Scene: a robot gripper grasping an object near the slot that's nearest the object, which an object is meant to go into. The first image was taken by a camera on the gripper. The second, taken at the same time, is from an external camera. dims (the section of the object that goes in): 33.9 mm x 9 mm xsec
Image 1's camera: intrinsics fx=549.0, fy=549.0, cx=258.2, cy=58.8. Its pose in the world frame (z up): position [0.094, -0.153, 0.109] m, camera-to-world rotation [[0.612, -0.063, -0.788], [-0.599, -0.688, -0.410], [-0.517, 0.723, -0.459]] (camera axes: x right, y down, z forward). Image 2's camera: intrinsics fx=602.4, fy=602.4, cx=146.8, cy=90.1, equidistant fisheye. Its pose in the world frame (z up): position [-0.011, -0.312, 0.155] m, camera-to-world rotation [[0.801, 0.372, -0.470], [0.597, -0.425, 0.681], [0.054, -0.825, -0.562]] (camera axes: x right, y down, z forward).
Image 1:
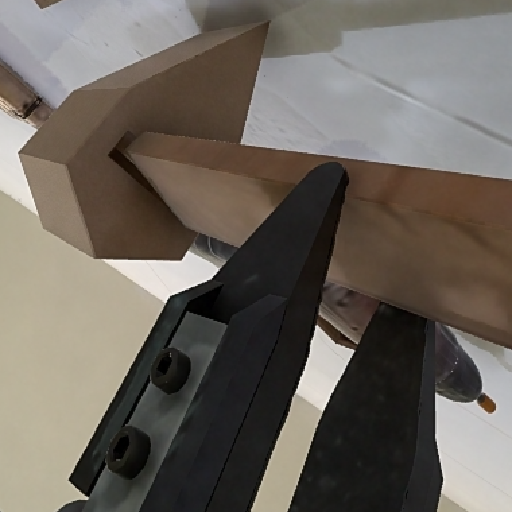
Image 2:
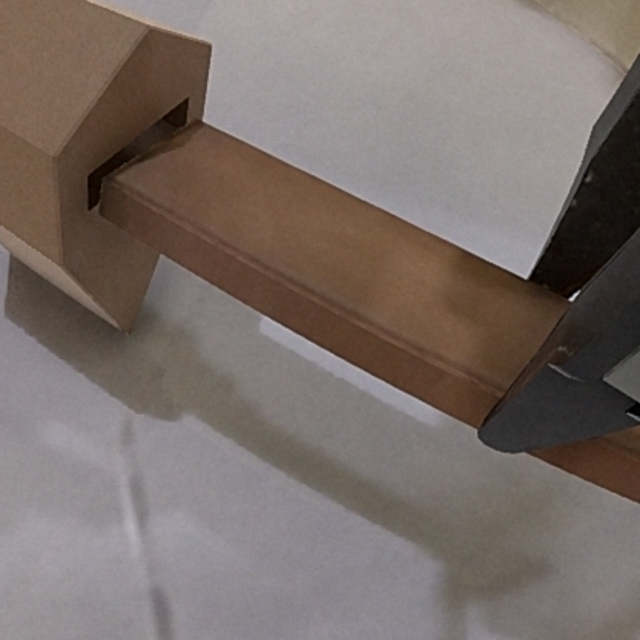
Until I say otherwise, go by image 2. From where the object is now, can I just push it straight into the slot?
No. Turn the object 9 deg anticlockwise, as seen from its tail end. Shift the object 1.3 mm toward the top of the picture and 1.0 mm away from the viewer. Then push it straight in.
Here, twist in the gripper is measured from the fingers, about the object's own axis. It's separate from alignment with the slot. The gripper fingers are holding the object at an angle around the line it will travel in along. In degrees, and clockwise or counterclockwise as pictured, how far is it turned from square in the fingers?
9 degrees, clockwise
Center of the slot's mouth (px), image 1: (156, 176)
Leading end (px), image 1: (164, 179)
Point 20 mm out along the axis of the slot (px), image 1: (188, 183)
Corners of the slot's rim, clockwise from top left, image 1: (128, 129), (200, 195), (182, 220), (107, 155)
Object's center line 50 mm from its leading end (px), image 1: (263, 205)
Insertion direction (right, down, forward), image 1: [-0.61, 0.06, 0.79]
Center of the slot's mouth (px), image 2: (142, 150)
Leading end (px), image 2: (148, 160)
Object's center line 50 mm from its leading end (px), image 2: (365, 276)
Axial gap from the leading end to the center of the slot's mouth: 2.8 mm
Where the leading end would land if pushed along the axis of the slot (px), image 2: (137, 155)
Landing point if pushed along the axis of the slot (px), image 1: (159, 178)
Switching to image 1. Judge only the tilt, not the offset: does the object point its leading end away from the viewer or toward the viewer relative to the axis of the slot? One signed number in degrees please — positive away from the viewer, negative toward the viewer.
-1
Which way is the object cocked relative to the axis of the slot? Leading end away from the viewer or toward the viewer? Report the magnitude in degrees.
Toward, 1 deg
